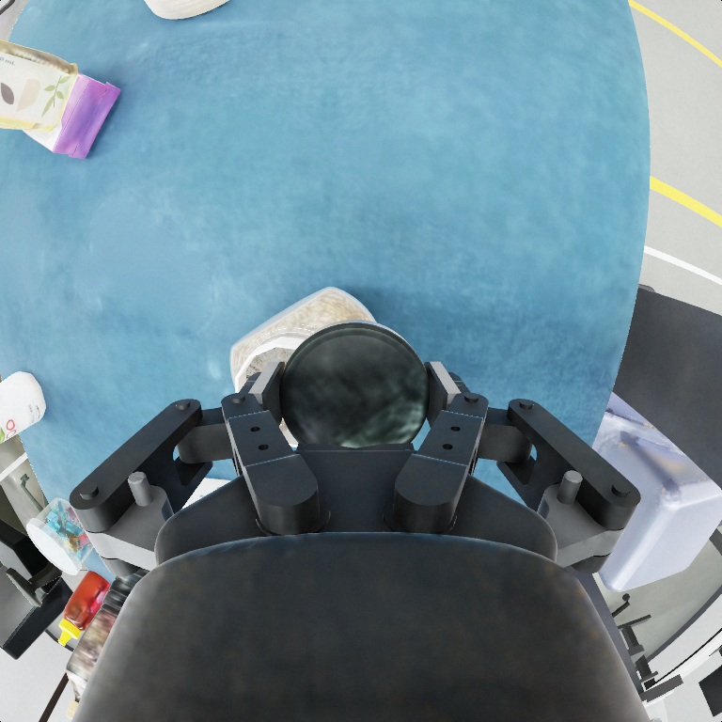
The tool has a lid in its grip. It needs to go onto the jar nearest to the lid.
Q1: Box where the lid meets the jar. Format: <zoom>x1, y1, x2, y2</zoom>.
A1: <zoom>160, 200, 530, 570</zoom>
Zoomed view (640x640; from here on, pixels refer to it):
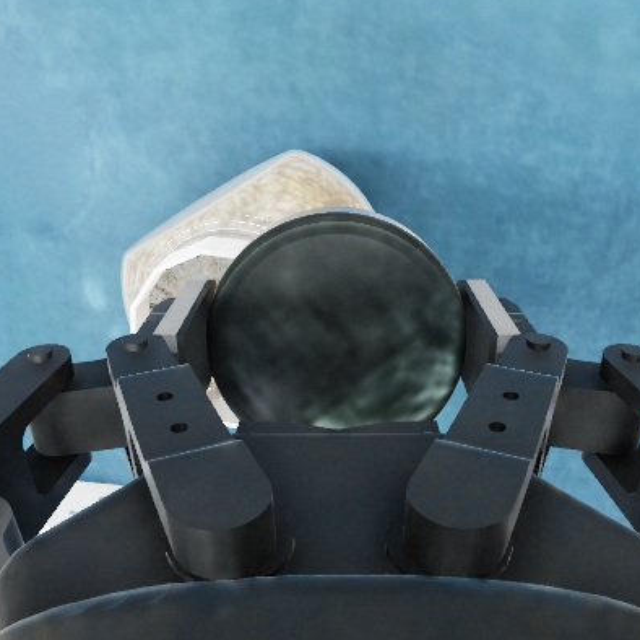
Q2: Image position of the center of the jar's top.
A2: [221, 345]
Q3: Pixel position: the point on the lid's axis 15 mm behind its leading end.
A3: [336, 346]
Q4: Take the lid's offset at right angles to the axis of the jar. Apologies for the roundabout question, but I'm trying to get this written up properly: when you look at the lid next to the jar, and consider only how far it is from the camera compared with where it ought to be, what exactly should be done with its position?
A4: Move it farther from the camera
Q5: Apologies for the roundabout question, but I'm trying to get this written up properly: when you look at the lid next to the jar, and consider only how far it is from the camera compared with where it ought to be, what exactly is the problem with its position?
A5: It's too close to the camera
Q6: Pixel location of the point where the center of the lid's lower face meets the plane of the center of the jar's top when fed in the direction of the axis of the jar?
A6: [337, 318]
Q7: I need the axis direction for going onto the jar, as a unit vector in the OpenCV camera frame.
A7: [0.04, -0.35, 0.94]
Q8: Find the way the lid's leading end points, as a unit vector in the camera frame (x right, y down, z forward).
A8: [-0.02, -0.22, 0.98]
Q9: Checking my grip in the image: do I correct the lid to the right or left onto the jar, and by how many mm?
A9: Left, 27.7 mm
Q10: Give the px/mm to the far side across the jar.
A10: 3.1
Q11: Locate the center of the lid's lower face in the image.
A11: [336, 328]
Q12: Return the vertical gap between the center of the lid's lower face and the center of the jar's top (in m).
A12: 0.0062 m
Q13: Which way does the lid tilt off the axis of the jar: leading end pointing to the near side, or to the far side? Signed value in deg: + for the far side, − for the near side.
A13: 9
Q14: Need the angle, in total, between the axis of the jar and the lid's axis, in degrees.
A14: 9°
